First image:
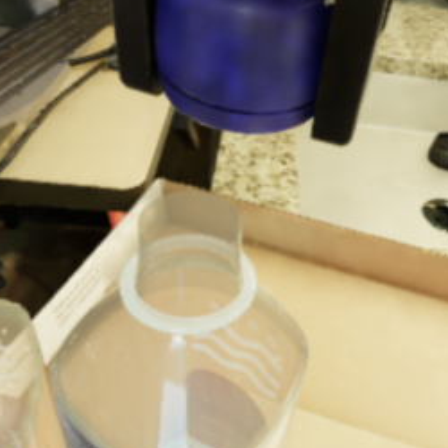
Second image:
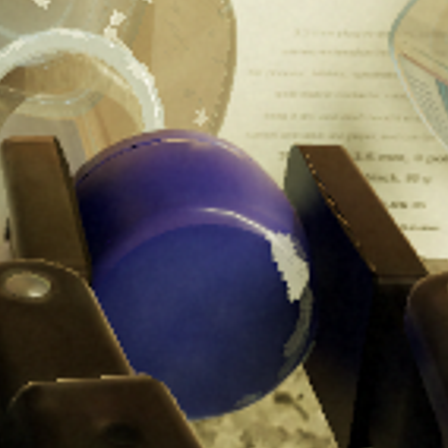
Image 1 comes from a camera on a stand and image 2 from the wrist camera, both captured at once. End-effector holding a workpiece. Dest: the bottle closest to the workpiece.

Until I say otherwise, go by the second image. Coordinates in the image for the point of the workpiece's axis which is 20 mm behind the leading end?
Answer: [195, 315]

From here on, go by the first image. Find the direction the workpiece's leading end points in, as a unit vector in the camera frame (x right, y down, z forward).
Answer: [-0.15, 0.68, 0.71]

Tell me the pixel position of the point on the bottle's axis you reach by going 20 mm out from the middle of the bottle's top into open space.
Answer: [192, 142]

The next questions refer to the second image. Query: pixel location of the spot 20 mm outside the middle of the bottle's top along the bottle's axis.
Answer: [79, 202]

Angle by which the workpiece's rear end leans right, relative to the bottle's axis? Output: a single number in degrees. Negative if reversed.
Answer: 0

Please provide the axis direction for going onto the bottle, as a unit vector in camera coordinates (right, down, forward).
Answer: [0.02, -0.29, 0.96]

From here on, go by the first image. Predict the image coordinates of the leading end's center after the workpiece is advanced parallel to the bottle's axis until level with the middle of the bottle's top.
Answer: [230, 230]

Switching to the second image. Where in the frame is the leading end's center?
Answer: [163, 234]

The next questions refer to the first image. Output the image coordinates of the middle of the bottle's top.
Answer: [191, 220]

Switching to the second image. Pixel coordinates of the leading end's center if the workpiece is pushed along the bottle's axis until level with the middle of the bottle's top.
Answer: [132, 161]

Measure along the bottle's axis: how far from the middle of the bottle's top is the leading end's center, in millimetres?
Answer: 34.0 mm

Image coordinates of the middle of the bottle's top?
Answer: [69, 162]

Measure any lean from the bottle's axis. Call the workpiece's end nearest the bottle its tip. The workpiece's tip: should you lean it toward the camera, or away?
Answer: away

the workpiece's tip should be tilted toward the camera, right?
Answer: no

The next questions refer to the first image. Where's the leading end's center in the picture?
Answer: [243, 86]

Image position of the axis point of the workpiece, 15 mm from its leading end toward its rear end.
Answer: [251, 5]

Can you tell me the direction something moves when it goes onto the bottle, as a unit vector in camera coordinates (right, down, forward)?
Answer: [-0.14, 0.79, 0.60]

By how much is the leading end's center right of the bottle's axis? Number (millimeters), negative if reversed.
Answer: 9.0

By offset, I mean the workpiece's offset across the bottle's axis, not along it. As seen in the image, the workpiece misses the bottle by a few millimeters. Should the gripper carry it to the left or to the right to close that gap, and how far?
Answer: To the left, 9.0 mm

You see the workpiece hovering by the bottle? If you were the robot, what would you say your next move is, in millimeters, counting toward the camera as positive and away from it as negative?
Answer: -2.7 mm
